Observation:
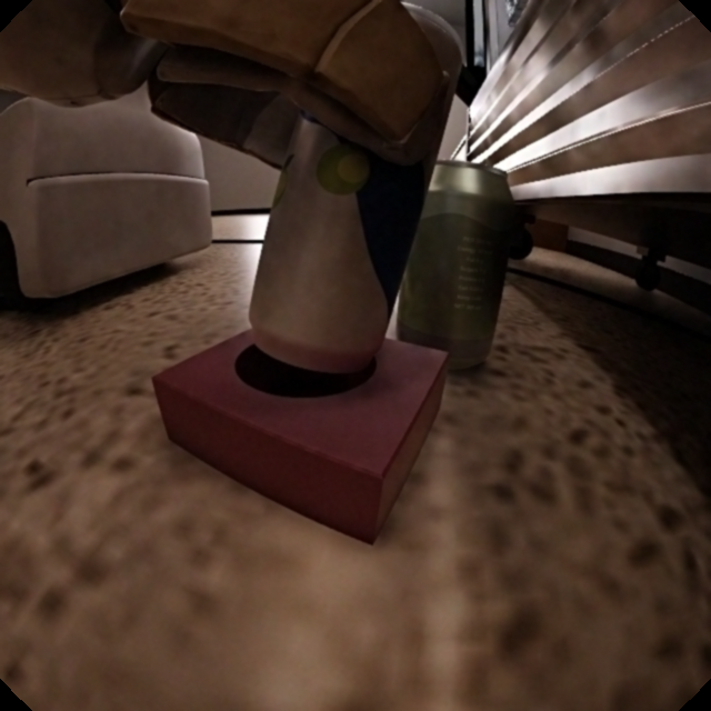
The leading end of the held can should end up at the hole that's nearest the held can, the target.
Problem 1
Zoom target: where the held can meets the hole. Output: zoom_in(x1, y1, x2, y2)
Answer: zoom_in(90, 130, 440, 480)
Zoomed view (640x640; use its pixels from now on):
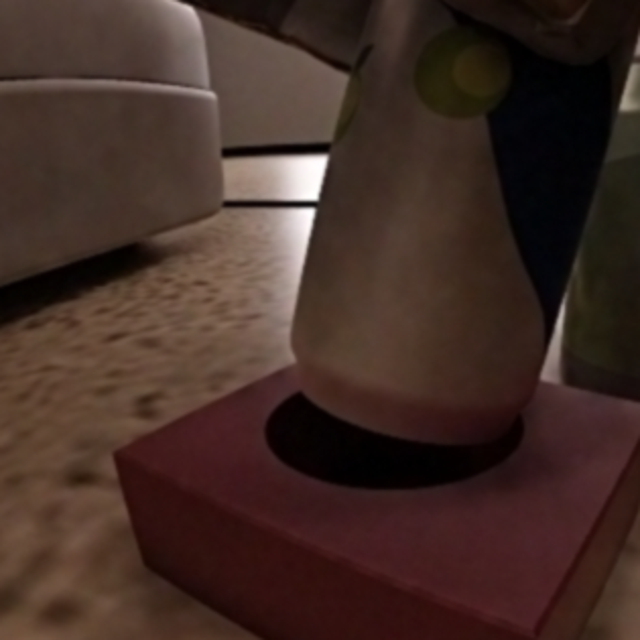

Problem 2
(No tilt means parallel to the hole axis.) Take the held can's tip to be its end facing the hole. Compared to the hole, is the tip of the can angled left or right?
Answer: Left.

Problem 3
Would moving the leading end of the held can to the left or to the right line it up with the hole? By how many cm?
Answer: left, 0.22 cm

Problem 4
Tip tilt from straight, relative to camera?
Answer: 4° toward the camera.

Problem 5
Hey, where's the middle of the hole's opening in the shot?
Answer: (394, 419)

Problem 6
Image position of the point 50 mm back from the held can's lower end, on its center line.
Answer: (463, 169)

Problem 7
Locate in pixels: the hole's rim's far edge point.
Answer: (394, 371)

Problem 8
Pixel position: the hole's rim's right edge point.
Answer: (522, 418)

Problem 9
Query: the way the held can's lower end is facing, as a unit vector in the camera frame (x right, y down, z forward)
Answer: [-0.26, 0.91, 0.31]

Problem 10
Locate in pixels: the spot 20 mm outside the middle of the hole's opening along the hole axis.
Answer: (393, 333)

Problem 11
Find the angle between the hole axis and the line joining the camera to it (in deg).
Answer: 64 deg

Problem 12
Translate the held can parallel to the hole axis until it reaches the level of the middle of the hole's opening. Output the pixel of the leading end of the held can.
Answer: (404, 421)

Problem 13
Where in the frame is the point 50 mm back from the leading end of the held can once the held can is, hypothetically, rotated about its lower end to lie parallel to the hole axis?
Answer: (407, 161)
